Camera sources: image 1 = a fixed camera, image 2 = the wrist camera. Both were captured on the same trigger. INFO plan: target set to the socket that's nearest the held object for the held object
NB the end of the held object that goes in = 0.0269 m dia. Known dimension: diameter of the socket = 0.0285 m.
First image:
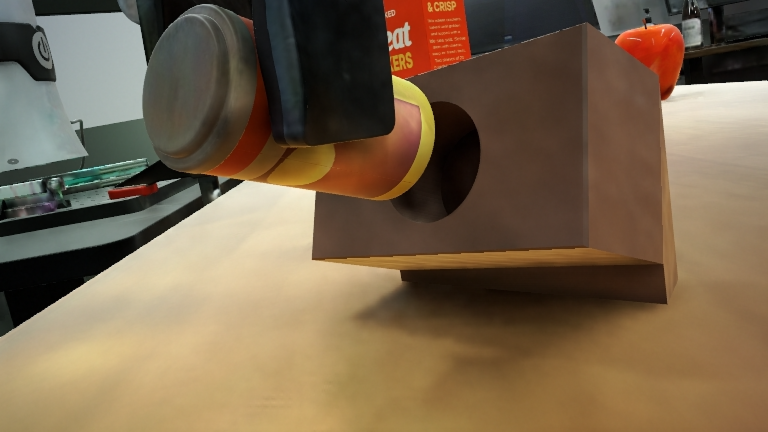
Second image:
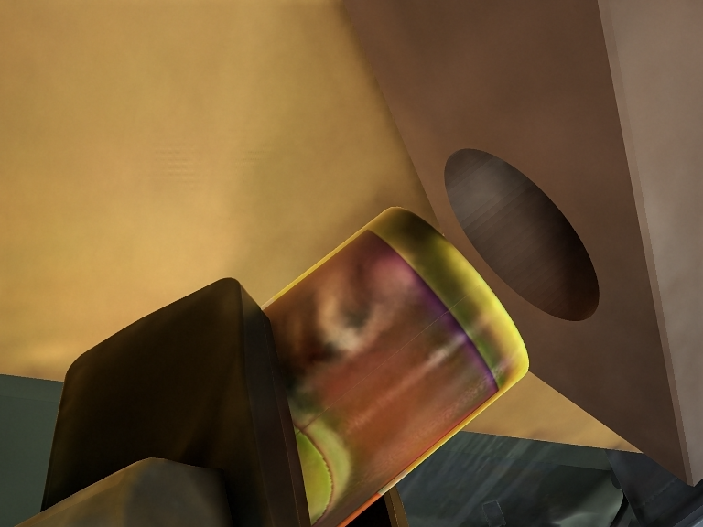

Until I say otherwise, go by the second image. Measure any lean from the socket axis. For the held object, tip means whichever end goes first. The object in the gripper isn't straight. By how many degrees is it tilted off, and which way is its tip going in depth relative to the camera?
4.8°, tip toward the camera
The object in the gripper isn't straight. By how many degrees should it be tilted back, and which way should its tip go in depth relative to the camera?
4.8°, tip away from the camera
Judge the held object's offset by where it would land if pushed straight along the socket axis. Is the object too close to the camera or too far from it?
Too close
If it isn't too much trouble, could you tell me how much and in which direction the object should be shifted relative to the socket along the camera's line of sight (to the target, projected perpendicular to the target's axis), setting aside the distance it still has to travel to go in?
3 mm away from the camera
